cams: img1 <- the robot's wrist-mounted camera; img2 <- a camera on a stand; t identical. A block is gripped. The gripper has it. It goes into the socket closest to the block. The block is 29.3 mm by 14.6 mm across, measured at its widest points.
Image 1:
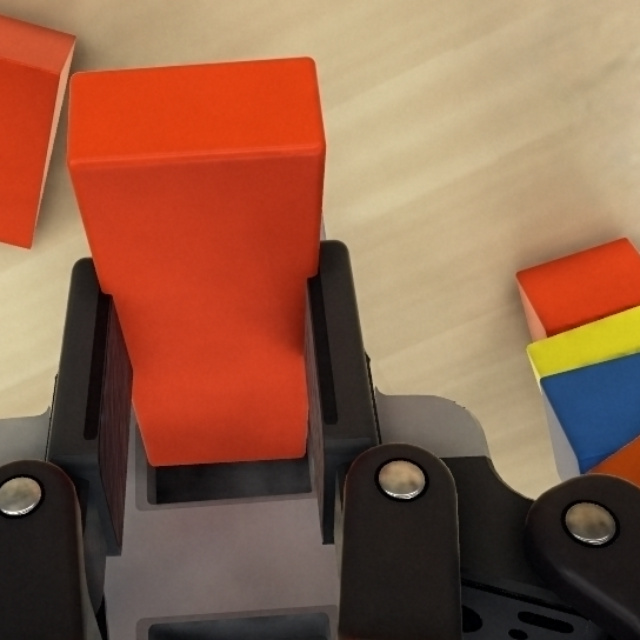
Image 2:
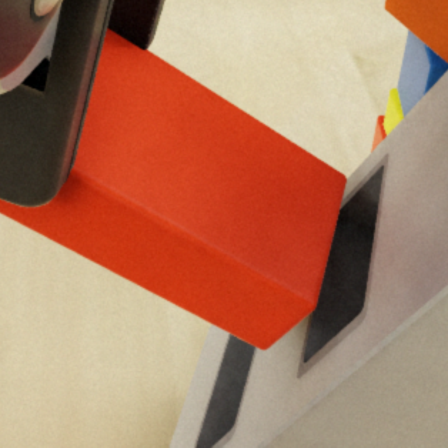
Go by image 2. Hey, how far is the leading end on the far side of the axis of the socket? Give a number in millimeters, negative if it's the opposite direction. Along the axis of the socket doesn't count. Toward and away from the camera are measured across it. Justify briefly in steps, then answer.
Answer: Image 2: leading end at (310, 259), socket at (346, 257)
Image 1: leading end at (225, 428), socket at (228, 457)
Let g be the gap along the axis, d the offset away from image 2's camera, and s the offset downward in image 2
s ≈ 2.9 mm
In image 2 it looks 5.0 mm out along the axis: 0.95 g + 0.33 d = 5.0
In image 1 it looks 0.4 mm across the axis (right is positive): 0.75 d - 0.66 s = 0.4
Solving: g = 4.2 mm, d = 3.1 mm
Answer: 3.1
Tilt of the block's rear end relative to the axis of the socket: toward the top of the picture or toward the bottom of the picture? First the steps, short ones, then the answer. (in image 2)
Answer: Leading end at (310, 259)
30 mm back along its center line: (146, 164)
If it were straight, that would be at (140, 173)
The difference has a component of 10.6 px toward the top of the picture
At about 6.84 px/mm, that's 10.6 / 6.84 = 1.5 mm
Its rear end leans asin(1.5 / 30) = 3° that way, so its leading end points toward the bottom of the picture
Answer: Up
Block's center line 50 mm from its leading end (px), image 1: (211, 287)
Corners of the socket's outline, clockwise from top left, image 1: (146, 424), (306, 412), (315, 492), (146, 505)
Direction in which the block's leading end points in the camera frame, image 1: [0.05, 0.51, 0.86]
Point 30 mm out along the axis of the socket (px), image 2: (178, 170)
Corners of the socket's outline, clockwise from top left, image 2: (384, 162), (363, 310), (302, 365), (333, 217)
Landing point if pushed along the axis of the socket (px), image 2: (332, 270)
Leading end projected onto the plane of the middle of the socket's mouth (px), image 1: (227, 438)
